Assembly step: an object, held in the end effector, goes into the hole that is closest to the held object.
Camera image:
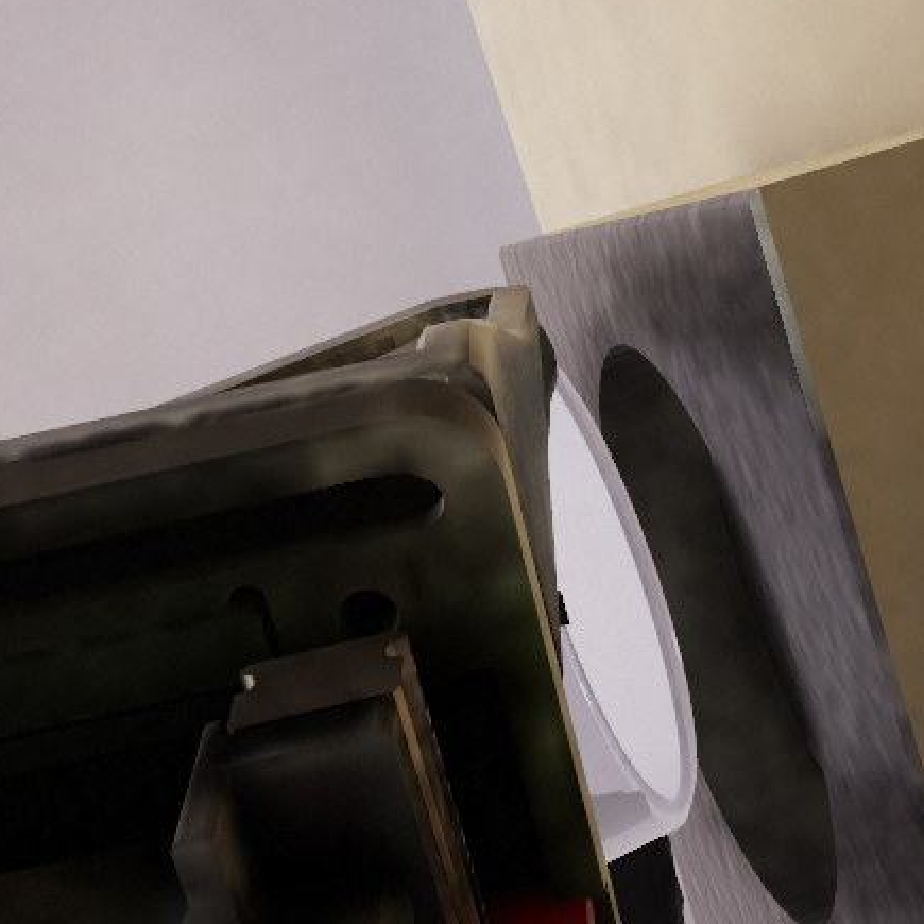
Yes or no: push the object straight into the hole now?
No. Shift the object 9 mm toward the bottom of the picture and 20 mm to the near side. Then guide it straight in.

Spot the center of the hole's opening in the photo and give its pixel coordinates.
(705, 631)

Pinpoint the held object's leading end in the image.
(599, 573)

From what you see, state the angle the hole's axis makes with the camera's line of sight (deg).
78

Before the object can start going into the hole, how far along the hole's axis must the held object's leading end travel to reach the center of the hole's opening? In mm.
4 mm

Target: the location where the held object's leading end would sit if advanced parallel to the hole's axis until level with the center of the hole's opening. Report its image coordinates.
(637, 561)
